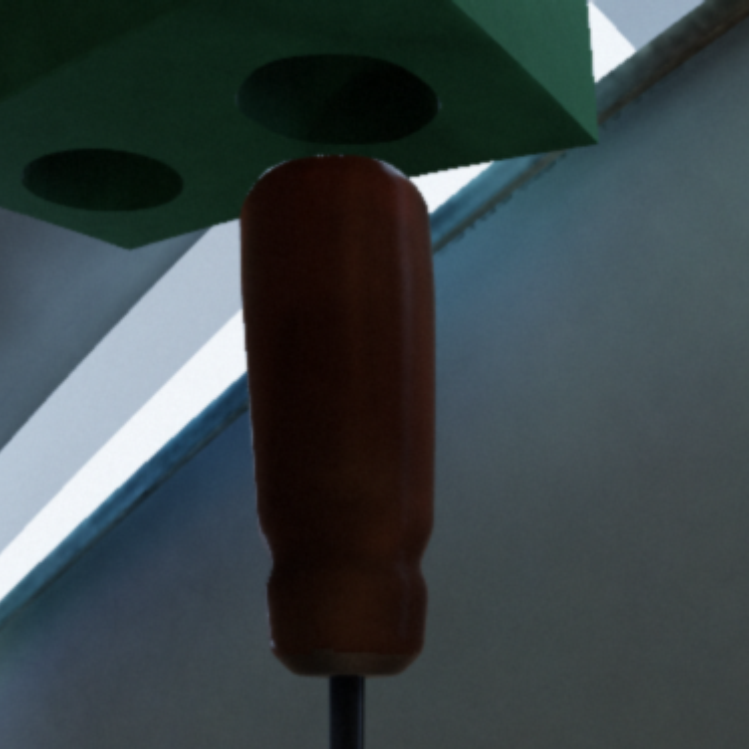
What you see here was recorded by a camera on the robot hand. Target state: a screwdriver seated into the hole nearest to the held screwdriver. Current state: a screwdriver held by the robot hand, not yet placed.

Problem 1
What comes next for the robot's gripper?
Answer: Tilt the screwdriver's tail end 4 degrees left and 5 degrees away from the camera, pivoting on its leading end. Move the screwdriver 5.4 mm away from the camera. Then guide it straight in.

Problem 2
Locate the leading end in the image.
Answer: (332, 192)

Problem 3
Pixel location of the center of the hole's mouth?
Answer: (337, 102)

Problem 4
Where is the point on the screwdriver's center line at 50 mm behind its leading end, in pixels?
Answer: (344, 456)

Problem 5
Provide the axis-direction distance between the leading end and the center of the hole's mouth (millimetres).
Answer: 21.9 mm

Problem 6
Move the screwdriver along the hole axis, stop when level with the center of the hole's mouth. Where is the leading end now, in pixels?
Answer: (334, 89)

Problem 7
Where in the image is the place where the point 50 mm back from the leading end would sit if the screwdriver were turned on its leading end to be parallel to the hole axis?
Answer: (323, 461)
